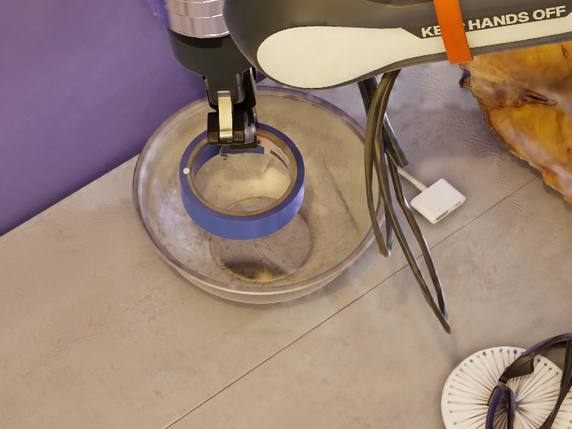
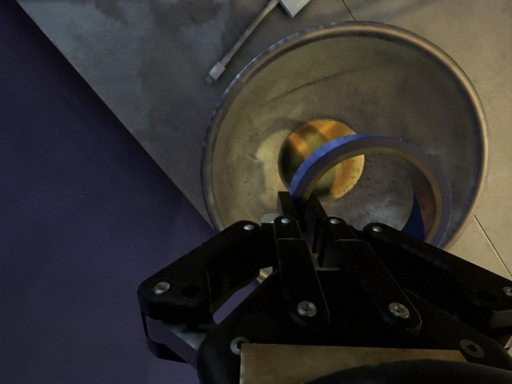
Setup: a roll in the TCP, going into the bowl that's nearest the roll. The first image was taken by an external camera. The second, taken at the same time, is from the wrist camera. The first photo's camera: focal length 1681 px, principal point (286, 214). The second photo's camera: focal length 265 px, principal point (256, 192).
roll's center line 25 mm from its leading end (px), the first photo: (242, 169)
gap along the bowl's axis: 8.7 mm
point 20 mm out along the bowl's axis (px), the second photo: (347, 188)
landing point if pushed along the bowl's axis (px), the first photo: (242, 195)
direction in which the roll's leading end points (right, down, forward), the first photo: [-0.01, 0.56, 0.83]
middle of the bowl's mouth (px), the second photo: (339, 181)
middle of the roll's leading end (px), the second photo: (356, 204)
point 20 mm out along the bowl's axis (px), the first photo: (260, 169)
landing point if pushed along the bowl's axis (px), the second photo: (352, 200)
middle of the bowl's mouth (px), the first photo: (260, 185)
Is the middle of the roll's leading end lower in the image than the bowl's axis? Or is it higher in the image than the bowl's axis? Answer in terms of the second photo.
lower
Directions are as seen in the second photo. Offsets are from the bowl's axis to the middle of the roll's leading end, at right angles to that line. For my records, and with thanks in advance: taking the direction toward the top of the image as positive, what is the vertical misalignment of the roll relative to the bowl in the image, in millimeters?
-13.9 mm
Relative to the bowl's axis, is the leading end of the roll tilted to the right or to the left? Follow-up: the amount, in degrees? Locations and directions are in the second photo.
0°
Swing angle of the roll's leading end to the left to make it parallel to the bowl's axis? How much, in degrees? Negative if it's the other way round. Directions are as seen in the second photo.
0
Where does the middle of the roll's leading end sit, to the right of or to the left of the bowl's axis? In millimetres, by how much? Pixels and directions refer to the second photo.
right, 9.9 mm
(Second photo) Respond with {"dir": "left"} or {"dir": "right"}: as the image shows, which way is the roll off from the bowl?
{"dir": "right"}
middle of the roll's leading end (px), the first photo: (242, 188)
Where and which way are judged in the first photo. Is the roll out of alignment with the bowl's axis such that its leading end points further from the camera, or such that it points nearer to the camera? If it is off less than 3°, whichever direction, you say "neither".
neither
